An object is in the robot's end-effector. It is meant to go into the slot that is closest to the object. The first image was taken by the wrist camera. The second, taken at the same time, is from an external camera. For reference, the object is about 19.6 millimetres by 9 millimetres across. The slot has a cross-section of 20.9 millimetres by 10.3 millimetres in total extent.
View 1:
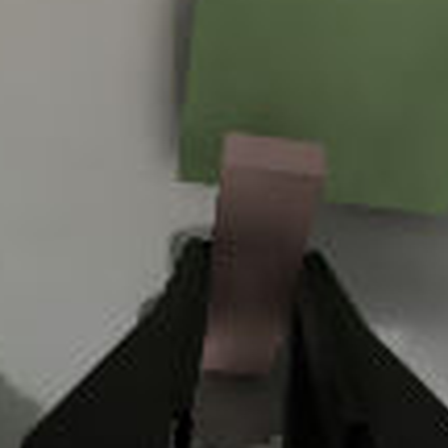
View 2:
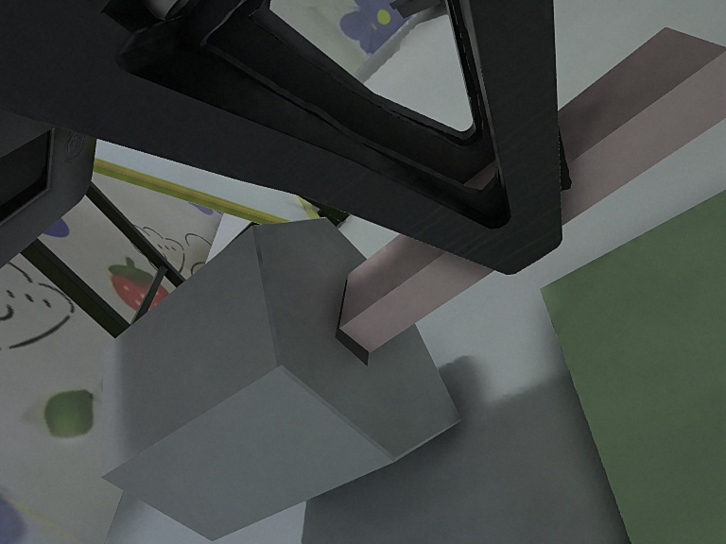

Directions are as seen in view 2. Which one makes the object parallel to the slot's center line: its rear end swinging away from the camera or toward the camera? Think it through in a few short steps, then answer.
If it were straight, the object would be seen about 62° from end-on
It's seen about 61° from end-on
Its rear end leans 62 - 61 = 1° toward the camera, so its leading end points away from the camera
Answer: Away
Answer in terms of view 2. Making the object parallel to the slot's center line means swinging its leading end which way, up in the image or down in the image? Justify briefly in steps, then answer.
Leading end at [358, 311]
50 mm back along its center line: [557, 167]
If it were straight, that would be at [567, 180]
The difference has a component of 15.8 px up in the image
At about 5.6 px/mm, that's 15.8 / 5.6 = 2.8 mm
Its rear end leans asin(2.8 / 50) = 3° that way, so its leading end points down in the image
Answer: Up
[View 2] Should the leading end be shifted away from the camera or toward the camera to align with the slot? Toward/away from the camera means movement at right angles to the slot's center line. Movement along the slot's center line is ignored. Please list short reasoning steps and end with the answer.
View 2: leading end at [358, 311], slot at [356, 320]
View 1: leading end at [233, 358], slot at [231, 357]
Let g be the gap along the axis, d the offset away from view 2's camera, and s the offset downward in view 2
s ≈ -1.4 mm
In view 2 it looks 1.4 mm out along the axis: 0.88 g + 0.48 d = 1.4
In view 1 it looks 0.5 mm across the axis (right is positive): -0.92 d + 0.4 s = 0.5
Solving: g = 2.2 mm, d = -1.2 mm
Answer: Away
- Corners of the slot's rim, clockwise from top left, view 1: [195, 338], [269, 346], [269, 377], [192, 368]
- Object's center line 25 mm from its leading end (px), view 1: [244, 305]
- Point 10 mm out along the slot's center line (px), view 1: [236, 336]
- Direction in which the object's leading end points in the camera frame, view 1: [-0.11, 0.64, 0.76]
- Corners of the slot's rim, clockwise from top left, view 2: [346, 278], [373, 305], [367, 366], [334, 337]
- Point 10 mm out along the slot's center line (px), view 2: [390, 298]
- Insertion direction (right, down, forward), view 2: [-0.75, 0.51, 0.42]
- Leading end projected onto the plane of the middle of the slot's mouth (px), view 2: [350, 316]
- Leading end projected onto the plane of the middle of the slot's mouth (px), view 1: [232, 363]
